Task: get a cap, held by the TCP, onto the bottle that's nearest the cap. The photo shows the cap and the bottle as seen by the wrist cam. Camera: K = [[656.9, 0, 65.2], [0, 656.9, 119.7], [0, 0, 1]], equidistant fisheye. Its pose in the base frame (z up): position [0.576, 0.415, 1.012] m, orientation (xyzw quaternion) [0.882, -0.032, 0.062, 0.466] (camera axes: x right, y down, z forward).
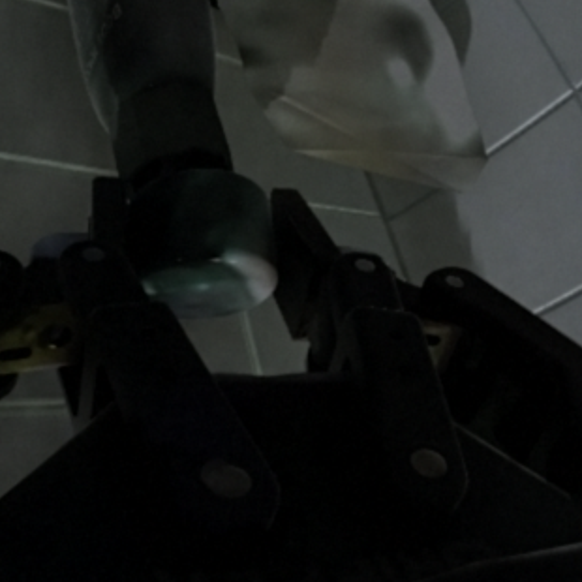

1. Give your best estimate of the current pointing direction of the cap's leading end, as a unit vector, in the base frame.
[0.19, -0.08, -0.98]

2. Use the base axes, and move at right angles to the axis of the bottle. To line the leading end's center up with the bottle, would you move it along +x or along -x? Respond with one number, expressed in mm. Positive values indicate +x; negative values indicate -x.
-1.1

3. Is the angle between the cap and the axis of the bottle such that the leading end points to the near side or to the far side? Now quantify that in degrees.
Far side, 7°

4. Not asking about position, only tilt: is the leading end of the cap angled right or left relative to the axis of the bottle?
Right

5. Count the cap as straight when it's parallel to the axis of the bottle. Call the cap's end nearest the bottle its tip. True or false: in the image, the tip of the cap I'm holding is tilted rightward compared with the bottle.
True

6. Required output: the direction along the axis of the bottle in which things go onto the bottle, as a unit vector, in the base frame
[0.00, 0.00, -1.00]

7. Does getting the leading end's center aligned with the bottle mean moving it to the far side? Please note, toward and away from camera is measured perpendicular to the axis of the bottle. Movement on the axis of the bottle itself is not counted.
Yes

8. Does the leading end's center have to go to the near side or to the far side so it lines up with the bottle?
Far side
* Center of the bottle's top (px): (179, 179)
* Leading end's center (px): (197, 206)
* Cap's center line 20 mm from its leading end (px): (201, 280)

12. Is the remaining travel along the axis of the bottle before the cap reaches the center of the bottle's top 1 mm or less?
No
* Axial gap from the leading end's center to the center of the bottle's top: 11.2 mm
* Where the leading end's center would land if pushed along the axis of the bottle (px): (187, 168)
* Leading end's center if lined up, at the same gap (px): (189, 217)
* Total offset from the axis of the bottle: 5.7 mm
